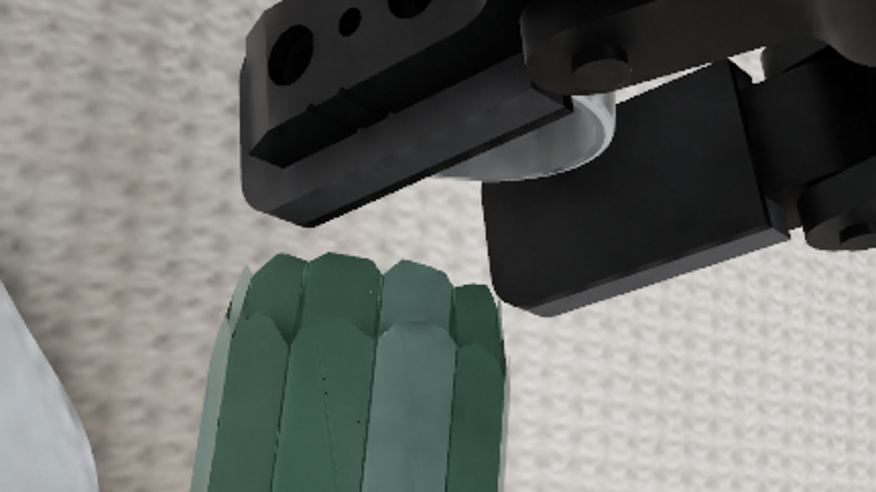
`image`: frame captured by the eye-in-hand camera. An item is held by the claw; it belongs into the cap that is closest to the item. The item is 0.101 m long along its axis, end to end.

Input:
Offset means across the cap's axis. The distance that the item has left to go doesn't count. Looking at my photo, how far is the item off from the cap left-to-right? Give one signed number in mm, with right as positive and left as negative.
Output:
-7 mm

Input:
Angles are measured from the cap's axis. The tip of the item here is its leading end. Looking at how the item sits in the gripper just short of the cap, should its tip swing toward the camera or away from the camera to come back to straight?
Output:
Its tip should swing 2° toward the camera.

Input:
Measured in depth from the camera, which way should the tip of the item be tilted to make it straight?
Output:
Toward the camera

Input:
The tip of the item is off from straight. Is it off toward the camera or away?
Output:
away

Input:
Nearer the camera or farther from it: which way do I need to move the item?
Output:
Farther from it.
